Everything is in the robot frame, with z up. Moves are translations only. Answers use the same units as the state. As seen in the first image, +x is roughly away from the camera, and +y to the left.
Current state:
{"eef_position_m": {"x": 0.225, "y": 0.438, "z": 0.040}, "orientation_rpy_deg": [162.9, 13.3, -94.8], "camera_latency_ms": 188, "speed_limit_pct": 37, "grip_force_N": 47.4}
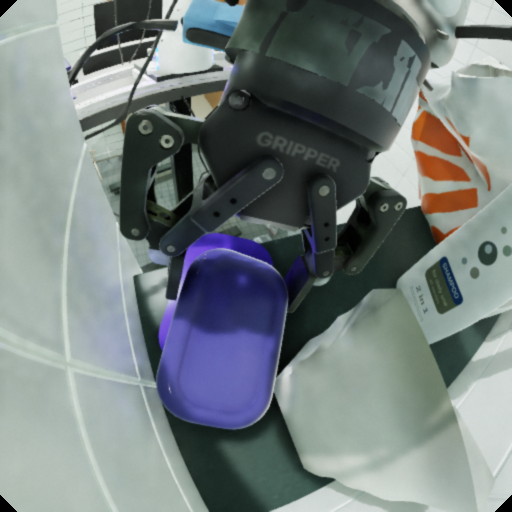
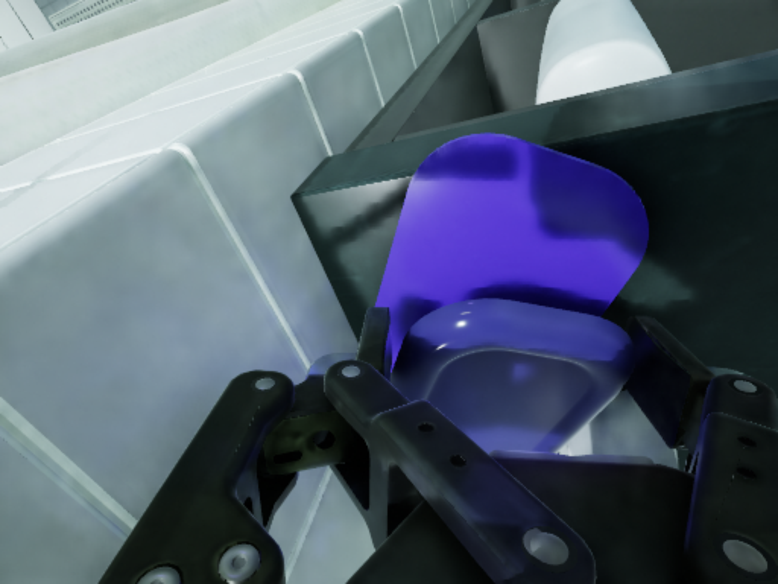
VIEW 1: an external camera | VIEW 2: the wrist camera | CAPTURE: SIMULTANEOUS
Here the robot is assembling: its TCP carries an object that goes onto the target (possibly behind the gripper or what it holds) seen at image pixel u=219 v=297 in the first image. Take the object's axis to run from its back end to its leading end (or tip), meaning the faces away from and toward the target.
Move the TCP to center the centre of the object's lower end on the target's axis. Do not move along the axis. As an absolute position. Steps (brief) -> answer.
Now at {"x": 0.225, "y": 0.438, "z": 0.040}
Move by {"x": 0.033, "y": 0.003, "z": 0.000}
x: 0.225 + 0.033 = 0.258
y: 0.438 + 0.003 = 0.441
z: 0.040 + 0.000 = 0.040
Answer: {"x": 0.258, "y": 0.441, "z": 0.040}
